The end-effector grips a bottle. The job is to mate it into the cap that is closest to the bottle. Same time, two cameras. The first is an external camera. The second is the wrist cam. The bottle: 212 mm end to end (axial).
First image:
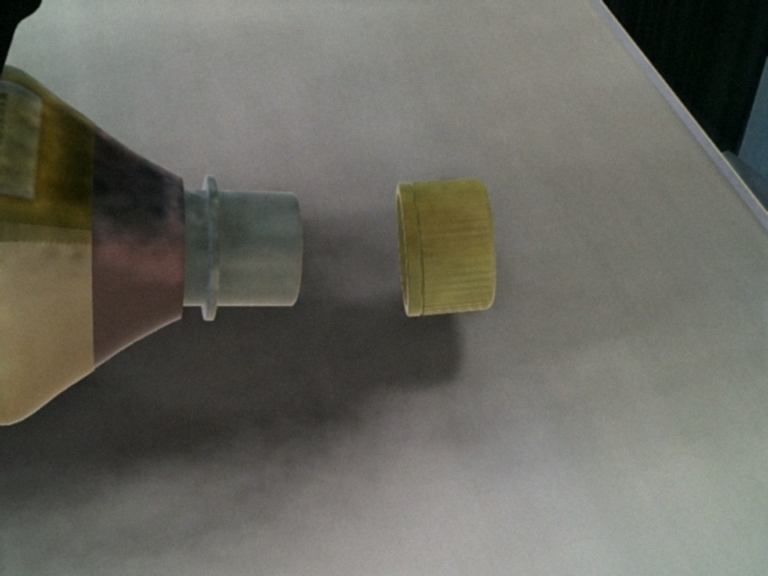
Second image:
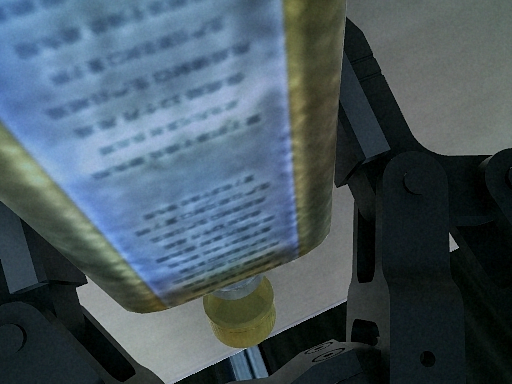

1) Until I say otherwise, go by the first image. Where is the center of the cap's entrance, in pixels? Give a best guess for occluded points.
(402, 249)

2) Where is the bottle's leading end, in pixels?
(293, 249)

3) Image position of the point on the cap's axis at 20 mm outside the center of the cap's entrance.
(314, 256)

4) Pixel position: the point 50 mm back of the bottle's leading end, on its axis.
(61, 246)

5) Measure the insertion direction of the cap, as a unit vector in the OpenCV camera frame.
[1.00, -0.08, 0.03]

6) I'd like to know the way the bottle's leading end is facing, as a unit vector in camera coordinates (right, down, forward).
[0.97, 0.00, 0.24]

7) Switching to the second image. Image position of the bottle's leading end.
(232, 268)

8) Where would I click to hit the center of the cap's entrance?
(238, 296)

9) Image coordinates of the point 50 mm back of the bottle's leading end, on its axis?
(207, 205)

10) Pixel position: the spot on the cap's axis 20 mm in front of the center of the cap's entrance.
(231, 269)

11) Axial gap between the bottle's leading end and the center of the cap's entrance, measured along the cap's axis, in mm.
24.4 mm

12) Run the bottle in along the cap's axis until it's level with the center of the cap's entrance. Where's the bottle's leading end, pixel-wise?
(240, 301)

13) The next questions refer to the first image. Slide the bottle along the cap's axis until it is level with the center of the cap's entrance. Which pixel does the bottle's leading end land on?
(401, 241)

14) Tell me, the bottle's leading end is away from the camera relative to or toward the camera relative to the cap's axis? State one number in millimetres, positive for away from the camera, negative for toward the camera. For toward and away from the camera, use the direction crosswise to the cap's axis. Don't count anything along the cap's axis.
-2.0

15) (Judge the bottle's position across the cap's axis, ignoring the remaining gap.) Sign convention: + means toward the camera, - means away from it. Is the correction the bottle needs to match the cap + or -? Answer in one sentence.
The correction is -.

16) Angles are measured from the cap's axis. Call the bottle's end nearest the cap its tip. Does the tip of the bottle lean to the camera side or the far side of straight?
It leans to the far side, by 12°.

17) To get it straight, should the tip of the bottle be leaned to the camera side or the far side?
Lean it 12° to the camera side.

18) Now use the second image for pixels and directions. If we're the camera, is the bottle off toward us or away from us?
toward us

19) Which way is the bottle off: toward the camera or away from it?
Toward the camera, 2.8 mm.
